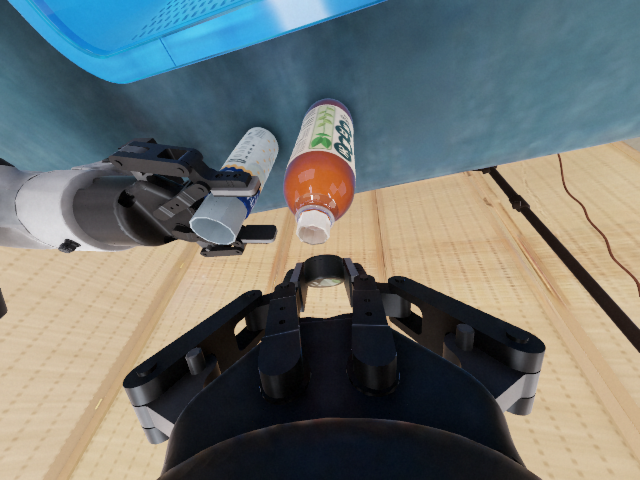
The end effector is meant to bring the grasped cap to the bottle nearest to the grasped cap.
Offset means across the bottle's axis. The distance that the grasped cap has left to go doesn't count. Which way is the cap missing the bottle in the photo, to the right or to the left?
It's missing it to the right.
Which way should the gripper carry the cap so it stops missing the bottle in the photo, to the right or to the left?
It should carry it to the left.
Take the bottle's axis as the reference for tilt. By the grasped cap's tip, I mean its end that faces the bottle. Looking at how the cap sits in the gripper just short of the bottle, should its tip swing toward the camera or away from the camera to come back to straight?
Its tip should swing 8.7° away from the camera.
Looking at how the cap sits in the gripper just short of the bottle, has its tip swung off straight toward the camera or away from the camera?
Its tip has swung 8.7° toward the camera.
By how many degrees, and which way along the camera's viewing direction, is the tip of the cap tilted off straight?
8.7° toward the camera
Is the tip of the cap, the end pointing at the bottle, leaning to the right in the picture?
No
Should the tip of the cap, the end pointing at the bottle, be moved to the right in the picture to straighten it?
Yes
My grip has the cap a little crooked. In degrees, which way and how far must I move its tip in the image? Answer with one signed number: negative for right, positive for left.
-10.6°
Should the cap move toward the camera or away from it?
toward
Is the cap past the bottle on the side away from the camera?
Yes
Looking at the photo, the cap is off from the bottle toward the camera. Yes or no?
No
